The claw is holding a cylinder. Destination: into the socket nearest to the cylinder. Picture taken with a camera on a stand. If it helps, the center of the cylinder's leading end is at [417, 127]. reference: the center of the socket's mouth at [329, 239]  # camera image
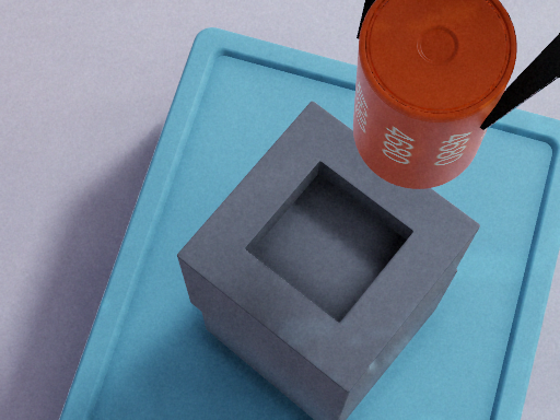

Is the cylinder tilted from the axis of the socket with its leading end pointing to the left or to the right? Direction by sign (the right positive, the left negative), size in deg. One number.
1

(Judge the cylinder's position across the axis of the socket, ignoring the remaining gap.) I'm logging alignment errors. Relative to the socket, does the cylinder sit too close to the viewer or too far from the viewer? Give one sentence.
It sits too far from the viewer.

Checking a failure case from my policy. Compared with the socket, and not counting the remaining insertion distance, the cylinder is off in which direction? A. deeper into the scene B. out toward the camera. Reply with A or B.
A

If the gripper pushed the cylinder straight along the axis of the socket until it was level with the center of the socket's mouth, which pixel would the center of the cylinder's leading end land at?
[397, 190]

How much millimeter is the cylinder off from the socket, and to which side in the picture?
22.9 mm to the right

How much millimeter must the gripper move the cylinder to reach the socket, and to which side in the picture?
22.9 mm to the left

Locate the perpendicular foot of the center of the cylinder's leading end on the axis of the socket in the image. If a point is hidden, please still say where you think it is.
[338, 183]

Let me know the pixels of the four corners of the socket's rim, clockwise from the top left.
[319, 160], [414, 231], [339, 323], [243, 248]

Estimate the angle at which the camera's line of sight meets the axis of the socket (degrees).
17

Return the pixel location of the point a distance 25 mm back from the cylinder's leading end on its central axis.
[422, 105]

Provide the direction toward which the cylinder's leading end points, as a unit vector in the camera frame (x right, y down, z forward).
[0.04, 0.23, 0.97]

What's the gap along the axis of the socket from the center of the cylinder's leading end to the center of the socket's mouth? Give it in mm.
68.5 mm
